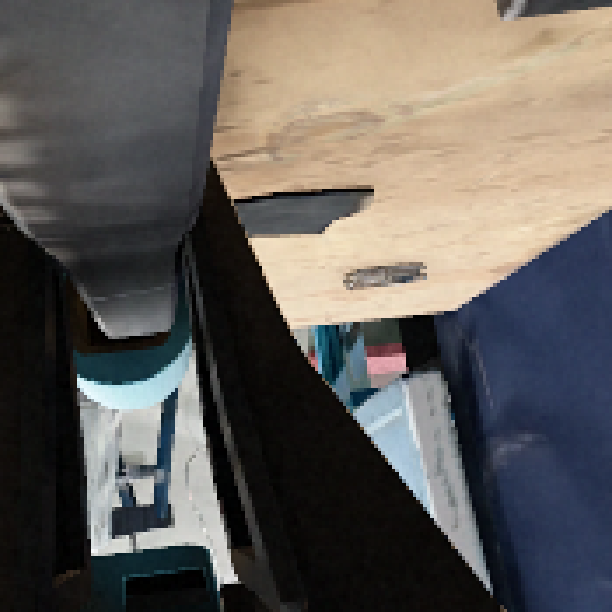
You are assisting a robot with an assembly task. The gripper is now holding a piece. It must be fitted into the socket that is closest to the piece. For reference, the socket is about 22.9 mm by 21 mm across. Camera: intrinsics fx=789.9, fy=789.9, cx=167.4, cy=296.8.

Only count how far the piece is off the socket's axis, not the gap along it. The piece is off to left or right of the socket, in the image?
Right

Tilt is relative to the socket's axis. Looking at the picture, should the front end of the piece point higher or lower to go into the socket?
lower
